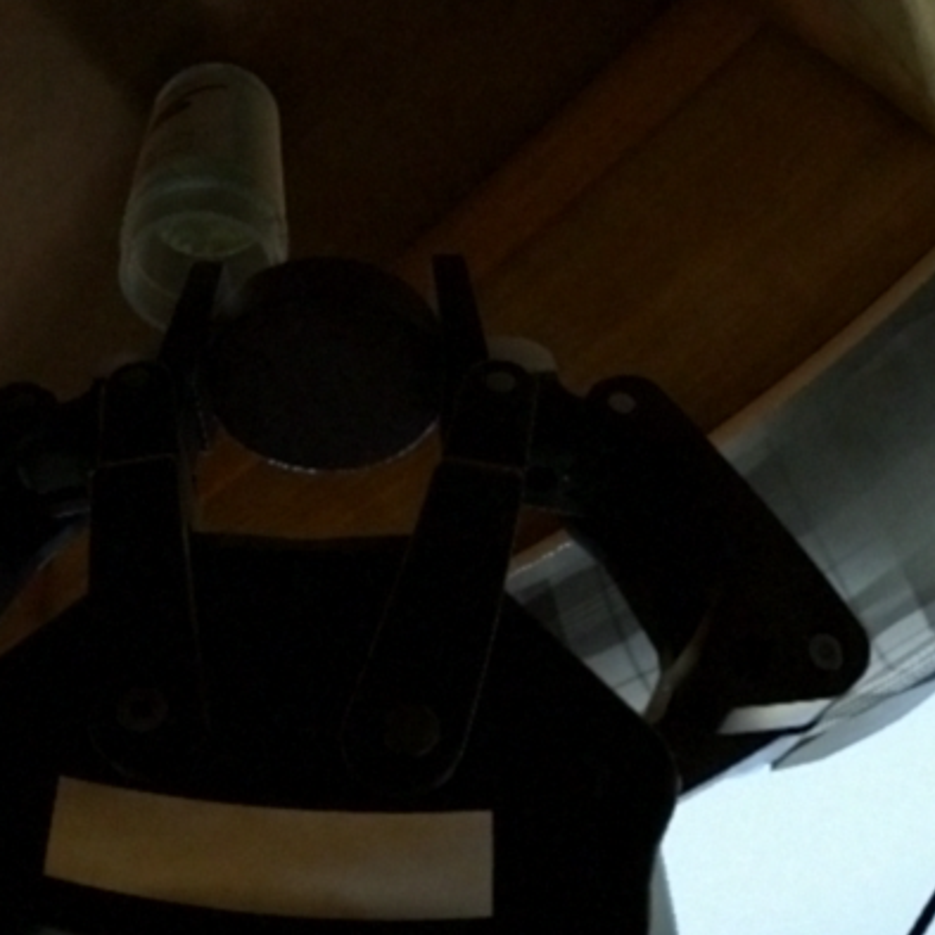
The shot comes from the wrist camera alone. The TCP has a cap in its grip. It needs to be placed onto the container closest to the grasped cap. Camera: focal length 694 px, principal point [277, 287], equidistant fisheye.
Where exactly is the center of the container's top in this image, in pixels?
[201, 280]
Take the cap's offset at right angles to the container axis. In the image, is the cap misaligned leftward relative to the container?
No
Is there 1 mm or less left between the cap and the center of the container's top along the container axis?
no
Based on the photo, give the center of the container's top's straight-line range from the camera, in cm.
16.2 cm
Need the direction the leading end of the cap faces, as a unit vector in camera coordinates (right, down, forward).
[0.09, -0.58, 0.81]
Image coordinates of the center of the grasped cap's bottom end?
[326, 352]
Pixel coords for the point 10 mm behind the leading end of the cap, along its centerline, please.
[324, 388]
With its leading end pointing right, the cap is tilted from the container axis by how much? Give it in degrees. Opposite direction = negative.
8
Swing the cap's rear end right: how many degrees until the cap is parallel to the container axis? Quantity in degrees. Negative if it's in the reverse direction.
8
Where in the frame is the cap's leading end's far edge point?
[321, 430]
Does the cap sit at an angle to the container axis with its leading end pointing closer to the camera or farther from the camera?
farther
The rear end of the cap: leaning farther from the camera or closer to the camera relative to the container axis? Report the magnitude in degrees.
closer, 4°
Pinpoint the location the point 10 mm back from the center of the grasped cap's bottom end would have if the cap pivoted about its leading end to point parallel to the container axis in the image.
[331, 391]
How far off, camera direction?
8.2 mm too close to the camera.
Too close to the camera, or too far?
Too close.
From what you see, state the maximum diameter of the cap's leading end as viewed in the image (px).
230 px
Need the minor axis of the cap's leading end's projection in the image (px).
174 px
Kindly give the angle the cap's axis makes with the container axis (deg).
9°
